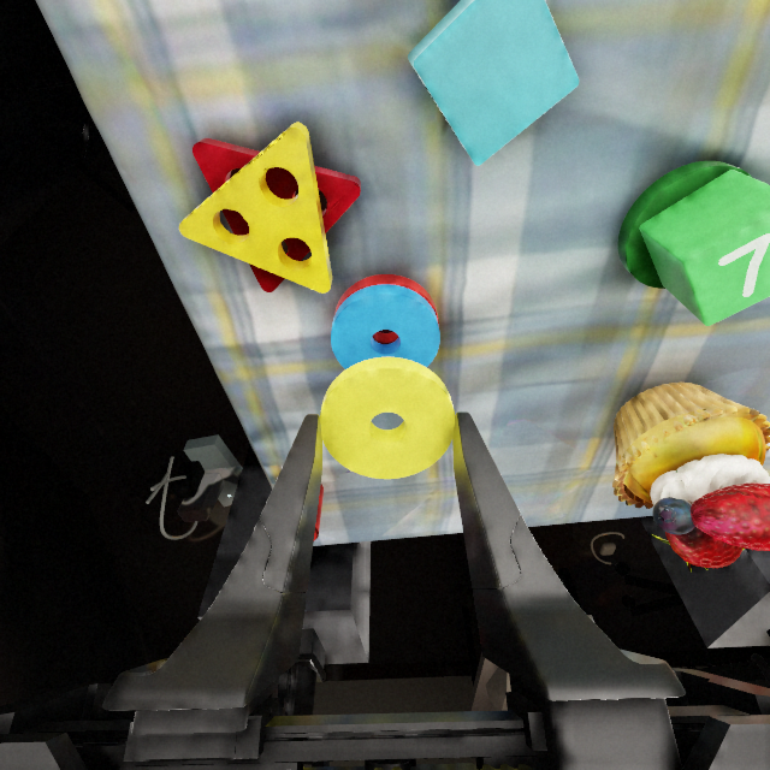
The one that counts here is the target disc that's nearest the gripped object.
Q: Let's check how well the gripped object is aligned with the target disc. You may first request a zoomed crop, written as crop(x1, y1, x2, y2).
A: crop(250, 210, 540, 500)
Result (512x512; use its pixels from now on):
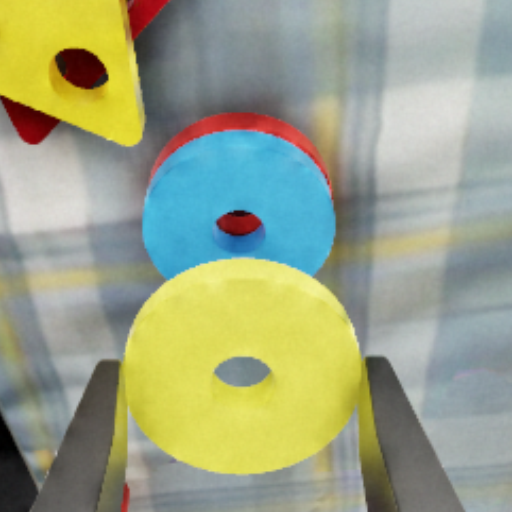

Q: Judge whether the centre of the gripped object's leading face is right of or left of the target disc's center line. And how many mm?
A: 0.1 mm right

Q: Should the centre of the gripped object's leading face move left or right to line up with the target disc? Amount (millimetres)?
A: 0.1 mm left

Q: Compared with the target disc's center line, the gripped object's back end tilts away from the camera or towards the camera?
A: Towards

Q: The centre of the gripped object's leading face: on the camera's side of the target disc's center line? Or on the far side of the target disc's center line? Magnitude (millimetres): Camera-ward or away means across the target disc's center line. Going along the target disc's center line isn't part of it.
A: 2.9 mm to the far side

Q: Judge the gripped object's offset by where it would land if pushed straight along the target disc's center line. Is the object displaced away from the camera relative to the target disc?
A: Yes
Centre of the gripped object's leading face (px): (241, 360)
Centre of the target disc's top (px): (238, 233)
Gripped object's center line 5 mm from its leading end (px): (242, 375)
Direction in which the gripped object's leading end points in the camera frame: [-0.01, -0.50, 0.87]
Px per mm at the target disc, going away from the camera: 3.6

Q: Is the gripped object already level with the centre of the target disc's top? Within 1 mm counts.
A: No
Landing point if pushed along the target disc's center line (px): (239, 243)
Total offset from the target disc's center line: 2.9 mm
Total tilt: 10.8°
